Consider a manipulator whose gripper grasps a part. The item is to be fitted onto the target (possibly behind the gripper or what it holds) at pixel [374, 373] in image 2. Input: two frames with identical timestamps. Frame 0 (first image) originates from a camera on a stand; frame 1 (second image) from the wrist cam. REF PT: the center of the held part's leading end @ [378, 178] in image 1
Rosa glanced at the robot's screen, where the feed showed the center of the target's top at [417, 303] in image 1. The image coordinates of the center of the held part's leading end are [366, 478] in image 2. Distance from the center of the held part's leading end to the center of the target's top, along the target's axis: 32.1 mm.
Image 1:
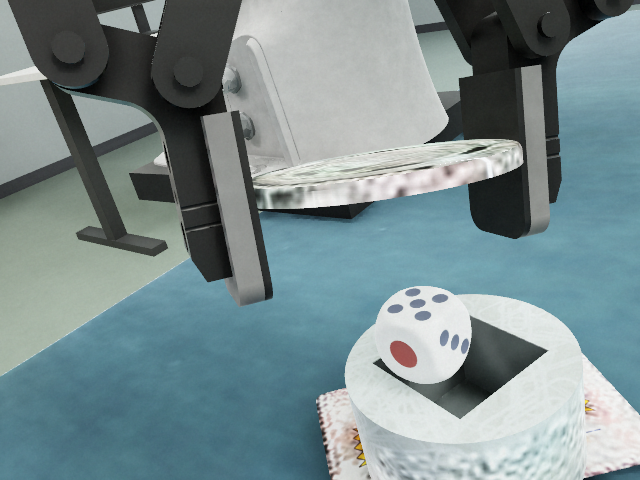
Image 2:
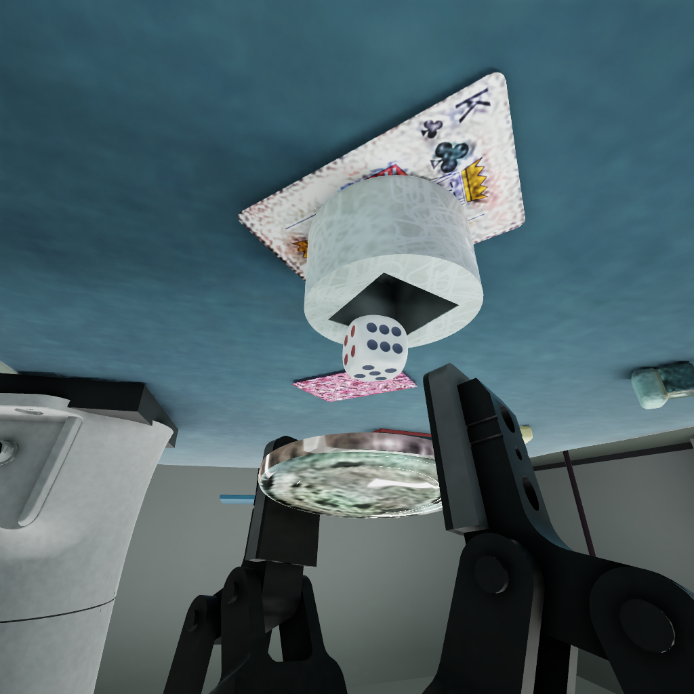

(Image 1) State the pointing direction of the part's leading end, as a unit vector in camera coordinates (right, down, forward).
[0.16, 0.97, 0.21]

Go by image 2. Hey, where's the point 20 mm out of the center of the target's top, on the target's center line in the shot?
[376, 435]

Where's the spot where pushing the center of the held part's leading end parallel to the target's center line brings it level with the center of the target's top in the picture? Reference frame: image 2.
[363, 373]

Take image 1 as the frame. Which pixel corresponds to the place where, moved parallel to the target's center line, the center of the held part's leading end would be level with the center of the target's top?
[403, 302]

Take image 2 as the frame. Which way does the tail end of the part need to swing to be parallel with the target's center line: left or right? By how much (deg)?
1 degree right

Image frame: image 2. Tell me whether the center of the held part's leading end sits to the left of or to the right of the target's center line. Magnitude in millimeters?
3.5 mm left

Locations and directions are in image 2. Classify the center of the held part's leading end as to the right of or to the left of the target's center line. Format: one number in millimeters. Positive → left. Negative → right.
3.5

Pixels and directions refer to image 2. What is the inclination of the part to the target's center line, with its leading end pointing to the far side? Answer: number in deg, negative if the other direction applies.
14

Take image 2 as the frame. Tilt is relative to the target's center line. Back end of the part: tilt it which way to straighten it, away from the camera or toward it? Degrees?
Away from the camera, 14°

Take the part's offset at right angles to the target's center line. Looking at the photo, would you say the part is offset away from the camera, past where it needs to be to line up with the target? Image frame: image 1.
Yes

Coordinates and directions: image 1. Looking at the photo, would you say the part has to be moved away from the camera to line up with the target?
No
